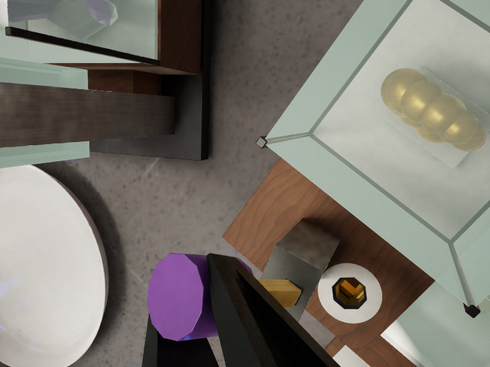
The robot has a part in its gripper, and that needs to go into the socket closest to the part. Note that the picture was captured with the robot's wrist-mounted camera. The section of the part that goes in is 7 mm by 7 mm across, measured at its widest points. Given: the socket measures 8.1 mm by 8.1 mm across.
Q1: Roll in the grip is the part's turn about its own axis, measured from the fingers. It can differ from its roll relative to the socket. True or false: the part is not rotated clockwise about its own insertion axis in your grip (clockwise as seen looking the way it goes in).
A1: True

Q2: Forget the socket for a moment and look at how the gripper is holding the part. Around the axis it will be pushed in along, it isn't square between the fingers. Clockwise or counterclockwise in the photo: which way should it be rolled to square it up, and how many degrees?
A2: clockwise, 30 degrees

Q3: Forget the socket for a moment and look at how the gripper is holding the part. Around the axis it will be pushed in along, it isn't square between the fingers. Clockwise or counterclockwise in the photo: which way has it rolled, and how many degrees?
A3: counterclockwise, 30 degrees

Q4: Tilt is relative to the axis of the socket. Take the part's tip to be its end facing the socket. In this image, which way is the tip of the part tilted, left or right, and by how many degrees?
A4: Right, 21 degrees

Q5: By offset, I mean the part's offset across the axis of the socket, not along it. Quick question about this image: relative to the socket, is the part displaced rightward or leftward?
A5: It's displaced rightward.

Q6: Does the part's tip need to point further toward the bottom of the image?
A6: No

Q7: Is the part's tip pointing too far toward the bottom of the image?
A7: Yes

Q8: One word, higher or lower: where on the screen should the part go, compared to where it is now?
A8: lower

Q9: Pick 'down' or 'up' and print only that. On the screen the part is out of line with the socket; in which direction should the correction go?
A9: down
